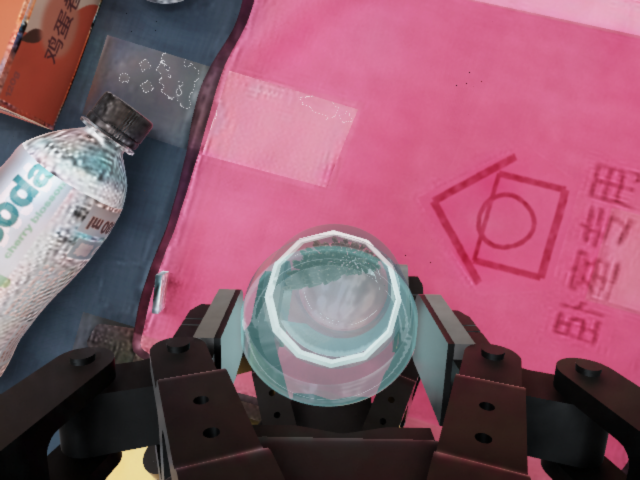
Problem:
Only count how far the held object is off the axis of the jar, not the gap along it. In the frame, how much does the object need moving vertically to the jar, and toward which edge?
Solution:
4 mm, toward the top edge

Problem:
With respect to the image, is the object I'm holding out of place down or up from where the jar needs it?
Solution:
down

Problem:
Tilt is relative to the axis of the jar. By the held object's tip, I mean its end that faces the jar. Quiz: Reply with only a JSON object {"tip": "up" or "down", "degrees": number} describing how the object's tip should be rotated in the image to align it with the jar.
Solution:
{"tip": "down", "degrees": 22}

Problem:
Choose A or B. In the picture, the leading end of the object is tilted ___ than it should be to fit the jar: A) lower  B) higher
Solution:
B

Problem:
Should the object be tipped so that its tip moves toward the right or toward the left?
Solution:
Its tip should move toward the right.

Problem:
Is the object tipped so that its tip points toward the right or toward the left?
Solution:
Its tip points toward the left.
